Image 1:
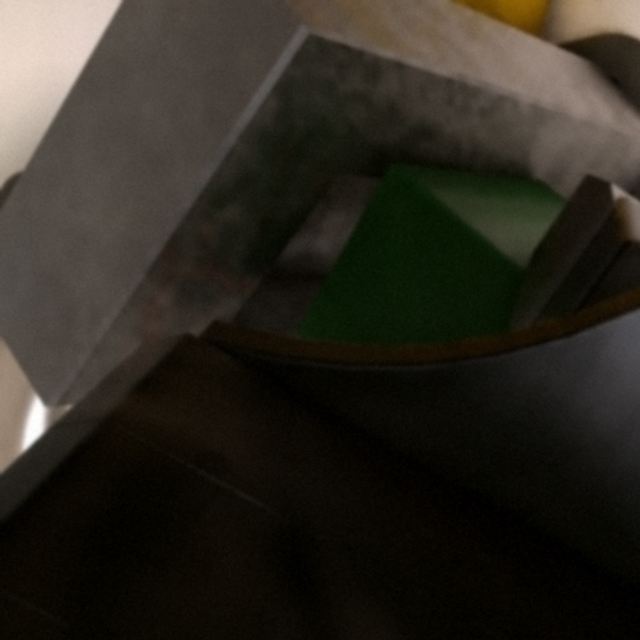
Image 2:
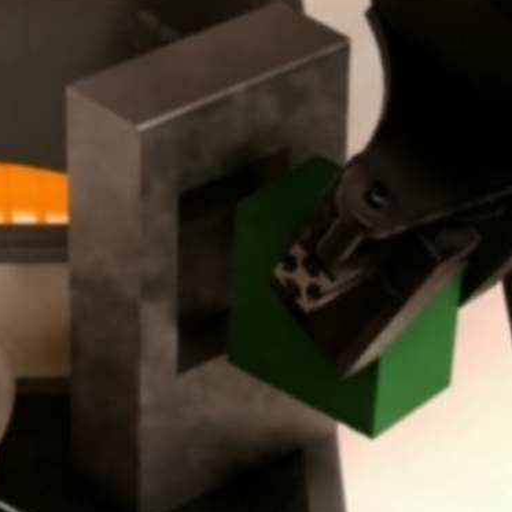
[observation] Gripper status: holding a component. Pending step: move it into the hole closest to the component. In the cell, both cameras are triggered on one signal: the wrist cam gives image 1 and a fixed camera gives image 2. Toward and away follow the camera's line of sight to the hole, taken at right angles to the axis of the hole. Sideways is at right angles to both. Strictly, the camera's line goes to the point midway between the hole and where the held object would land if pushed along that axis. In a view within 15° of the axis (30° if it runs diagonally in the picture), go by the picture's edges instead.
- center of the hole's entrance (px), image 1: [382, 264]
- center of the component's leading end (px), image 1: [428, 248]
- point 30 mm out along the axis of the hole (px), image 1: [511, 427]
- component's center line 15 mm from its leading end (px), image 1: [506, 316]
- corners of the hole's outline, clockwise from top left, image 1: [341, 173], [523, 199], [412, 329], [214, 343]
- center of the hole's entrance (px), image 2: [233, 261]
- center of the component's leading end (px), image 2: [271, 258]
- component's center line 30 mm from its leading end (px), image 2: [388, 318]
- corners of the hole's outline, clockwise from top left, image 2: [177, 194], [289, 146], [285, 325], [177, 375]
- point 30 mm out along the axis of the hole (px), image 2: [334, 323]
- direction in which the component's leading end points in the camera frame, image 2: [-0.76, -0.40, 0.51]
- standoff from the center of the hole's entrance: 4 mm
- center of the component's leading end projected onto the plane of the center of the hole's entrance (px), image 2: [259, 250]
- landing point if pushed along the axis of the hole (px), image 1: [412, 229]
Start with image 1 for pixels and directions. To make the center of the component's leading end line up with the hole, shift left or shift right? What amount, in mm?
left, 6 mm
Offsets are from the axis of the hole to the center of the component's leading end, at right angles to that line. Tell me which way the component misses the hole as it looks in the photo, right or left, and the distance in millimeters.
Right, 6 millimeters
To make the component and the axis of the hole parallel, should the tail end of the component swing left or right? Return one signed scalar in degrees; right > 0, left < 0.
-9
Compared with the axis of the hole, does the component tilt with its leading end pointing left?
yes
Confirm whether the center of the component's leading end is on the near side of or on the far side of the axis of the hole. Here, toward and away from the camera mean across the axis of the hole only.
near side
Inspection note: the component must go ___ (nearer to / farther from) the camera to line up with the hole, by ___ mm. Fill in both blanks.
Farther from, 3 mm
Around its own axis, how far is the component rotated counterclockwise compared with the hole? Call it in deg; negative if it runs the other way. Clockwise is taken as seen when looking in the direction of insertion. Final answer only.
0
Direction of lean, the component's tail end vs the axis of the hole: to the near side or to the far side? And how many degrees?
near side, 1°
